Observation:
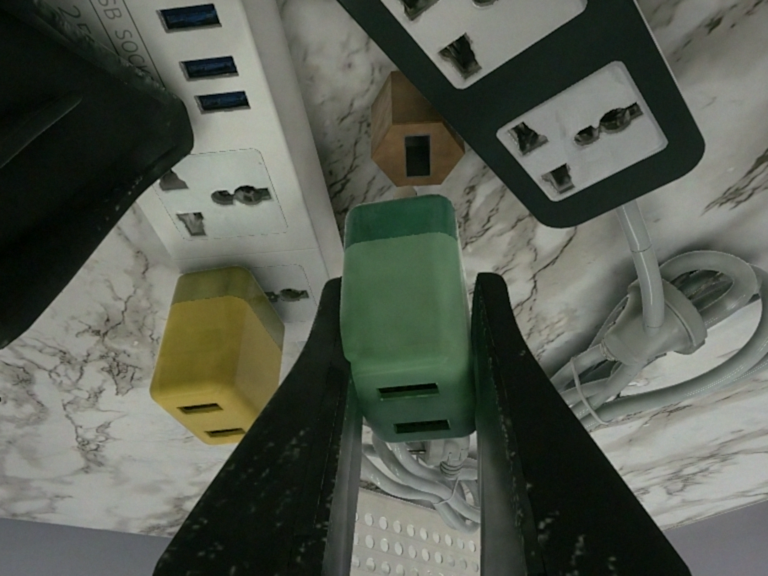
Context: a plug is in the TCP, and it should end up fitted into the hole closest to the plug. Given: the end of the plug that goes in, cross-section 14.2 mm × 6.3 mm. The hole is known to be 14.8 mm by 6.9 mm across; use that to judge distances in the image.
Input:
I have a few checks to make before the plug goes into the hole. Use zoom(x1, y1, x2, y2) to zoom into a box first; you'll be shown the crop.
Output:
zoom(250, 110, 580, 440)
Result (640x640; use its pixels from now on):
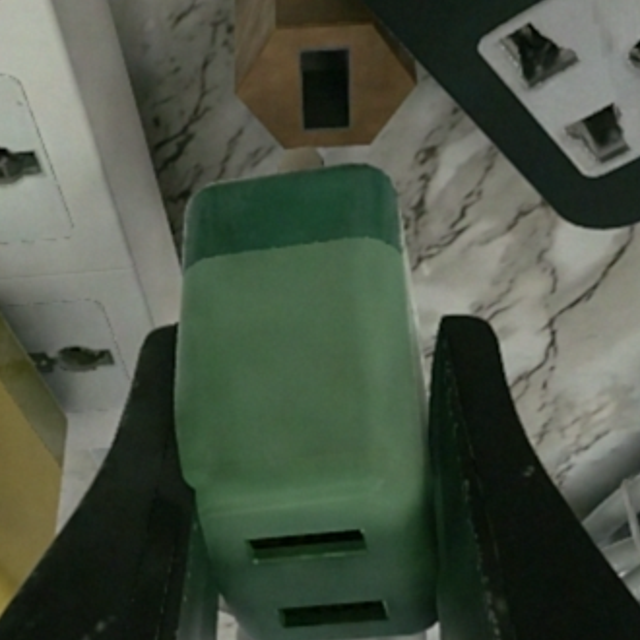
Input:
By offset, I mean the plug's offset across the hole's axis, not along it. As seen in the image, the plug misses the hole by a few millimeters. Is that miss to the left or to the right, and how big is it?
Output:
To the left, 3 mm
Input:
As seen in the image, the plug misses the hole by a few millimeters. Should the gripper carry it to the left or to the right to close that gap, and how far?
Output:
To the right, 3 mm
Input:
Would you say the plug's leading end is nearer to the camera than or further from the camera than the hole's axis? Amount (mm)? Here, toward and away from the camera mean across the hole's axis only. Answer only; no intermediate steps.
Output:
5 mm further
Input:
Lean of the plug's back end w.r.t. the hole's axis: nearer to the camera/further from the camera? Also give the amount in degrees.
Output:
0°
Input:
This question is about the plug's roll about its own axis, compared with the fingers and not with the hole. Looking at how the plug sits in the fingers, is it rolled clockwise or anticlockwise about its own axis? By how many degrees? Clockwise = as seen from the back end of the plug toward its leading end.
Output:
10° anticlockwise
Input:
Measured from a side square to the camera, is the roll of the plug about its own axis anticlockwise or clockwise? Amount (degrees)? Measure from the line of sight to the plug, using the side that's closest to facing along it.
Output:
9° anticlockwise
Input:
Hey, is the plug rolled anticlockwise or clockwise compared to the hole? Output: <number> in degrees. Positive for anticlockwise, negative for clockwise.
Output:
8
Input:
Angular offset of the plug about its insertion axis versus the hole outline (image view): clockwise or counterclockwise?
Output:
counterclockwise
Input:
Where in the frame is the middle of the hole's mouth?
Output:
[325, 90]
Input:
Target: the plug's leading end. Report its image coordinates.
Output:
[308, 182]
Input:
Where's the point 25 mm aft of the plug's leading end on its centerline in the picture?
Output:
[312, 320]
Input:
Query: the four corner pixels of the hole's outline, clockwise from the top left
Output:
[299, 51], [349, 48], [349, 127], [303, 129]
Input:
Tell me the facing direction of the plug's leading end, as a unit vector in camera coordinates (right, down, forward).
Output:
[0.00, -0.81, 0.59]
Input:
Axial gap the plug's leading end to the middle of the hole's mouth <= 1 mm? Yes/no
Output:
No
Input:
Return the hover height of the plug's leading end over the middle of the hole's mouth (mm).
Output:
13
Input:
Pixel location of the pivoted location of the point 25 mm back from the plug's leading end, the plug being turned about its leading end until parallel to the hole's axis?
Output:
[314, 319]
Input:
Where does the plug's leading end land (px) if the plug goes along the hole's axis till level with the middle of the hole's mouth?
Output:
[306, 119]
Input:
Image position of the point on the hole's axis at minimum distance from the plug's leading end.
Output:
[329, 153]
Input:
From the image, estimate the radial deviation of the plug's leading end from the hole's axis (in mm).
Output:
6
